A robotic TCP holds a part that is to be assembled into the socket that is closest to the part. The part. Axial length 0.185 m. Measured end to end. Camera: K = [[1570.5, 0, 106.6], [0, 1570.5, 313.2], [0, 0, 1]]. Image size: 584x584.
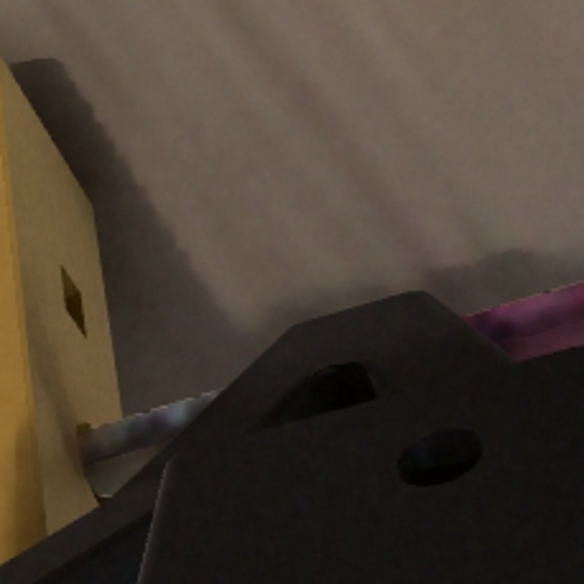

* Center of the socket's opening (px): (94, 463)
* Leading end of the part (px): (91, 464)
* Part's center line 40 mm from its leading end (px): (483, 350)
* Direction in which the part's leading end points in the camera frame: [-0.90, 0.29, 0.32]
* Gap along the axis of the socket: 1 mm
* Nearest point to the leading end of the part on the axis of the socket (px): (103, 461)
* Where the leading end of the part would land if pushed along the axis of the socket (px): (82, 467)
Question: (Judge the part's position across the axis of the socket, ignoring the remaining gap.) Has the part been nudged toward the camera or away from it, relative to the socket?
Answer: Toward it
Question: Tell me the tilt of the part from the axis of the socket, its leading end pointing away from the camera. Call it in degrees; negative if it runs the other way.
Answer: 6
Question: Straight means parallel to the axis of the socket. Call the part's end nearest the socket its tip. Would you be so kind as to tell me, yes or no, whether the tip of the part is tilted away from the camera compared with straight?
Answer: Yes
